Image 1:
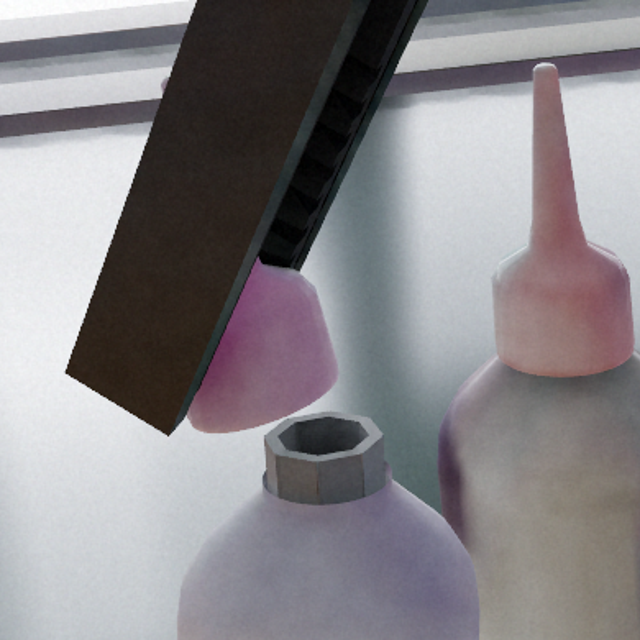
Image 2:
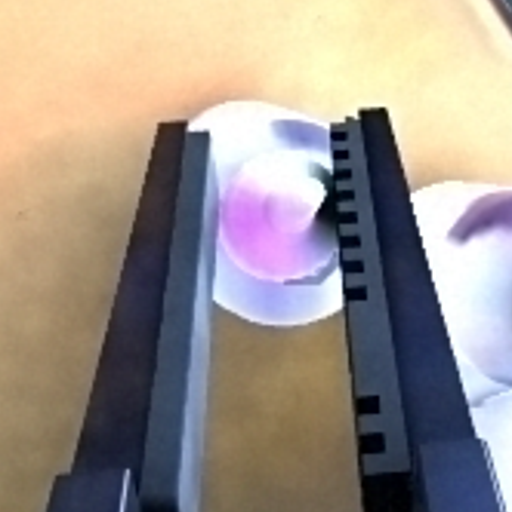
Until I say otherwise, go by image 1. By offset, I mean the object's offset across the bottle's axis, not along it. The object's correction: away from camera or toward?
Away from the camera.
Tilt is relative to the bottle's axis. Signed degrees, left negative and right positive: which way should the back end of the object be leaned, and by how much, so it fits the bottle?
+11°
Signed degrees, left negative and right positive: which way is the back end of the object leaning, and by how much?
-11°
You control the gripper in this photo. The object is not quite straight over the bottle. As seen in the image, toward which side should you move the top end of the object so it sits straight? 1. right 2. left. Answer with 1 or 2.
1
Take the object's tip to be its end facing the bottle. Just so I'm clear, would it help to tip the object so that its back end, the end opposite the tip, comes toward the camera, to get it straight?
Yes
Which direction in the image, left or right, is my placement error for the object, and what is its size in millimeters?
Left, 5.8 mm
